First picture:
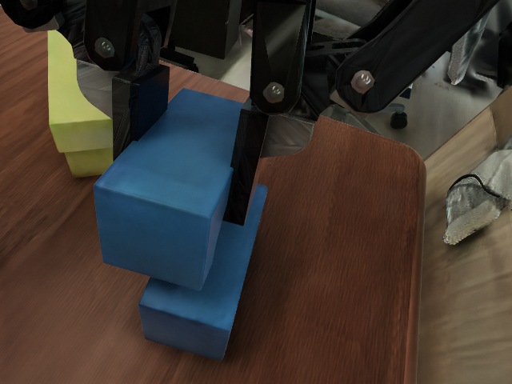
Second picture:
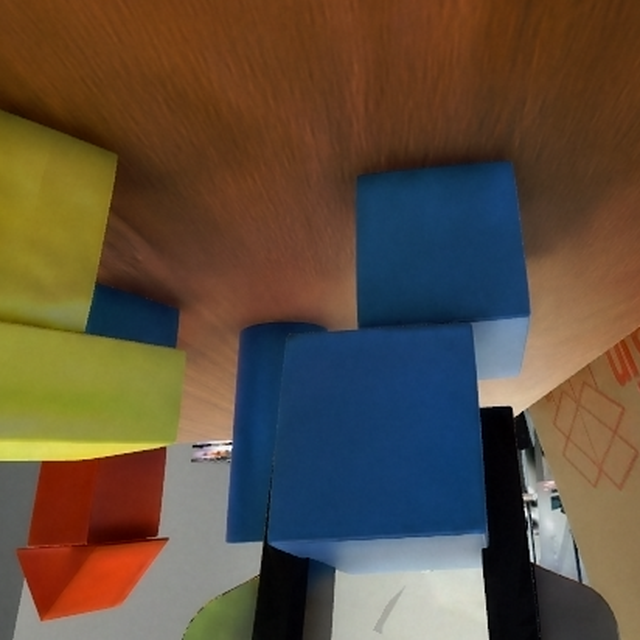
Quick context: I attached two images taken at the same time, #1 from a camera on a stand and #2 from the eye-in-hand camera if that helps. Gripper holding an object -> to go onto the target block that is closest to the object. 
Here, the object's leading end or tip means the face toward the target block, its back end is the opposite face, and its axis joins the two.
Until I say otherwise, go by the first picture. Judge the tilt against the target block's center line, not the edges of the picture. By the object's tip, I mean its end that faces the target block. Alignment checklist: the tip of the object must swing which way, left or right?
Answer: right
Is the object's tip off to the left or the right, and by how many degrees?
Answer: The left, 2°
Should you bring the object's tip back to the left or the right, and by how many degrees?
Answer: The right, 2°
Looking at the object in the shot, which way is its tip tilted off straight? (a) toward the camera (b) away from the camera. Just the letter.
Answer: a
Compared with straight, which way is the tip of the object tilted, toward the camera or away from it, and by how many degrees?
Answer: Toward the camera, 9°
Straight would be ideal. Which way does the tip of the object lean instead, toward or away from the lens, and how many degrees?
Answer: Toward the lens, 9°
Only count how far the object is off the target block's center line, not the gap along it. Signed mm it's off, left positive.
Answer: 9.1 mm
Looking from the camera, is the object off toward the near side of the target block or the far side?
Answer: Far side
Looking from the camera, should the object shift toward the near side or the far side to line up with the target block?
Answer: Near side
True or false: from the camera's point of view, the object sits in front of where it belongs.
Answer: False
